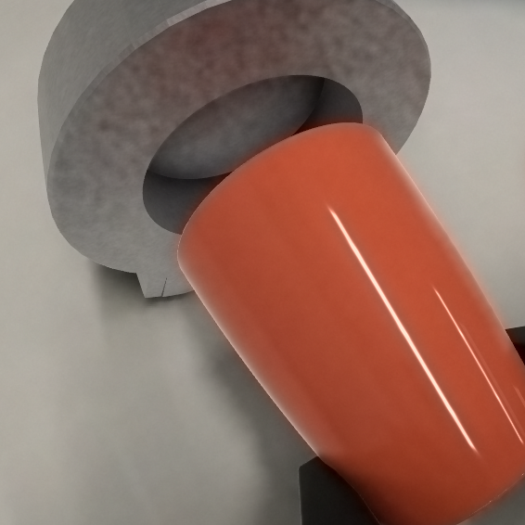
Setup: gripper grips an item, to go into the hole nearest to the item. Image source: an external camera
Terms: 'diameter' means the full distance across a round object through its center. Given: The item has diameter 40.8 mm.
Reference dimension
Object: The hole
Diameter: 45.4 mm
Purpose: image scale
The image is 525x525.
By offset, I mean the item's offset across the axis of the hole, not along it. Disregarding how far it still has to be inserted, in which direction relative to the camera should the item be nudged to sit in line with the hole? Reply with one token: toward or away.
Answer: away
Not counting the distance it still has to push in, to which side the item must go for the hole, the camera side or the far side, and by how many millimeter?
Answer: To the far side, 3.6 mm.
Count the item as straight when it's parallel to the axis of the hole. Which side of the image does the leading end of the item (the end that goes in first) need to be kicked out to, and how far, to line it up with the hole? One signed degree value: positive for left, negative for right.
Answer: -5°
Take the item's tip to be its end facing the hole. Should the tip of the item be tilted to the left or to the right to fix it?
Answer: The tip should be tilted to the right.
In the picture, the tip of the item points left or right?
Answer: left
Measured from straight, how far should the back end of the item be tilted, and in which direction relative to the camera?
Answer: 2°, toward the camera
